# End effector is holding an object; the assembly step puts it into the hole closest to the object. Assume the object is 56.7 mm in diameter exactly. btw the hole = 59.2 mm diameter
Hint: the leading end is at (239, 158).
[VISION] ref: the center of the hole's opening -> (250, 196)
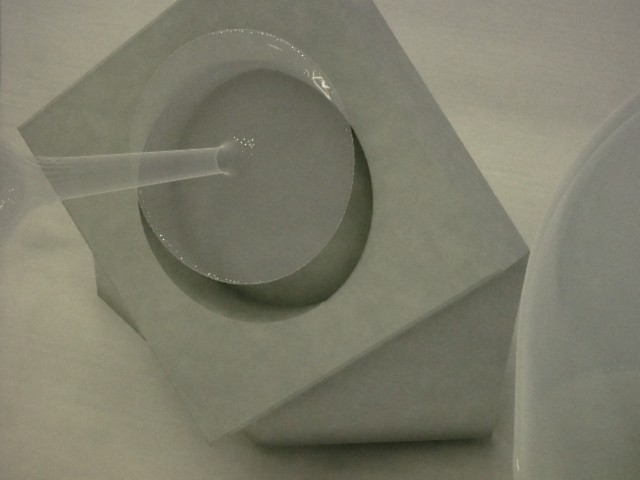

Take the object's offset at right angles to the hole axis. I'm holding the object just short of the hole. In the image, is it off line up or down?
up
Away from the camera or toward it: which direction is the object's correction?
Away from the camera.
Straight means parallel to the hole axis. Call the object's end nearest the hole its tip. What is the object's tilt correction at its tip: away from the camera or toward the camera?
The tip needs 4° away from the camera.
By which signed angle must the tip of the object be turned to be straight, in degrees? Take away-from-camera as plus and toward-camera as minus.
+4°
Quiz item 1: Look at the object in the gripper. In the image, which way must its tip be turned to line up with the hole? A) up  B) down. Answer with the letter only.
A
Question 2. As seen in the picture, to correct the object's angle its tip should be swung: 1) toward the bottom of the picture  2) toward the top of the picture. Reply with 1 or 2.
2
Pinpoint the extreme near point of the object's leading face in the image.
(352, 129)
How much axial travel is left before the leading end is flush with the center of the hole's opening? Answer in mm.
8.1 mm
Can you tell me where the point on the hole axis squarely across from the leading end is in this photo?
(236, 200)
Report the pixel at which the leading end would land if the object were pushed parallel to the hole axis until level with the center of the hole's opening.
(253, 155)
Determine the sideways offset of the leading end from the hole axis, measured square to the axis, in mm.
9.7 mm
